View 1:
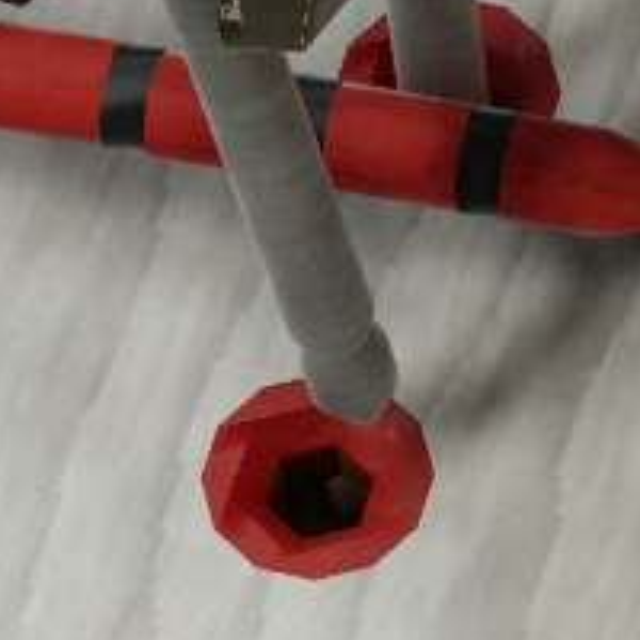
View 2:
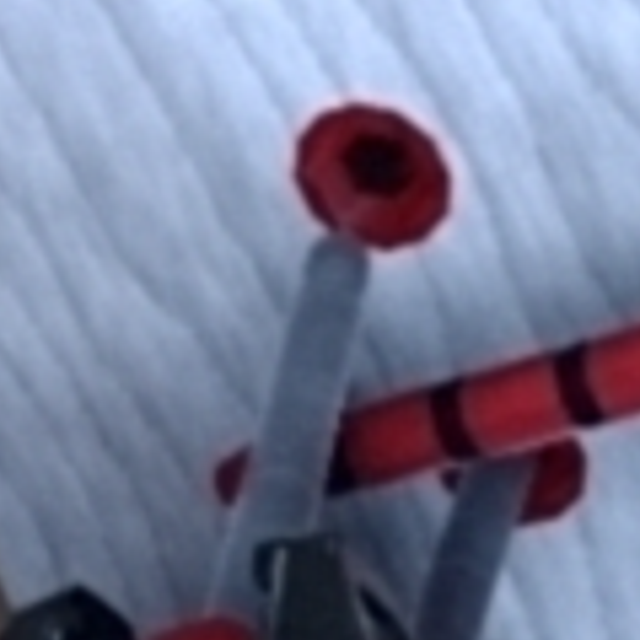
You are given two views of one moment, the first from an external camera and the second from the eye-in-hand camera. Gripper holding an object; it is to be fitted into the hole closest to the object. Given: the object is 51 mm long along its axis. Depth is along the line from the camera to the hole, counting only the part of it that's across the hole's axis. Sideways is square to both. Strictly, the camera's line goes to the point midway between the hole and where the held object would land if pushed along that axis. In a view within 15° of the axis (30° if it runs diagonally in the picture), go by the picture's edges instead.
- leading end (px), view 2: (344,239)
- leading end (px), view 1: (365,411)
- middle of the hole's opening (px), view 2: (371,177)
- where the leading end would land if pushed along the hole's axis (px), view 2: (358,212)
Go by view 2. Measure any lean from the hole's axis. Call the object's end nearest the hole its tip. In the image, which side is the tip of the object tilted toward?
Left
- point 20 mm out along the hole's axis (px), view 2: (277,360)
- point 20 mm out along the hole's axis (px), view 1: (278,251)
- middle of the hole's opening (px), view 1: (317,476)
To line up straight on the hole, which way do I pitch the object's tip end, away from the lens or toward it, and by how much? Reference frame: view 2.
Toward the lens, 5°
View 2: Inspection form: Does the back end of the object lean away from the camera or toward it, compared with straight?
The back end leans 5° toward the camera.
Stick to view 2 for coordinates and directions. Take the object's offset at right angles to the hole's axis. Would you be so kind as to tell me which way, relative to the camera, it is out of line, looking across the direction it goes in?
Away from the camera
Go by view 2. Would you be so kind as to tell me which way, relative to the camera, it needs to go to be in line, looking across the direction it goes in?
Toward the camera
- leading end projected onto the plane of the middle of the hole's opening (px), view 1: (371,447)
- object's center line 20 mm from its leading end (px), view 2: (295,433)
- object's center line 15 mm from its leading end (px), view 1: (296,222)
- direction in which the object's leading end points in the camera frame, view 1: [0.14, 0.50, 0.85]
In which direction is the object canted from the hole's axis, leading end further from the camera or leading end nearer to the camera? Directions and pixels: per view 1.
nearer
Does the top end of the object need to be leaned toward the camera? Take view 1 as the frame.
Yes
